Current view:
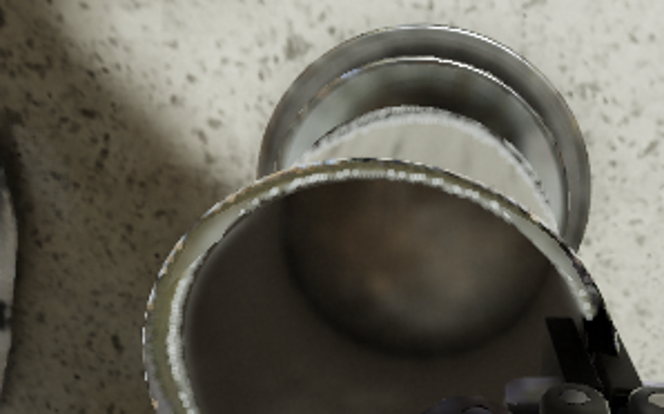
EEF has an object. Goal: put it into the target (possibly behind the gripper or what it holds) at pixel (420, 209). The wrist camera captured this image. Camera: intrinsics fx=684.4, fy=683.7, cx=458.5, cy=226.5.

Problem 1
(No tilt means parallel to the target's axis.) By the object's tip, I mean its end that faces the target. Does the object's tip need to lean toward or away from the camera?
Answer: It needs to lean away from the camera.
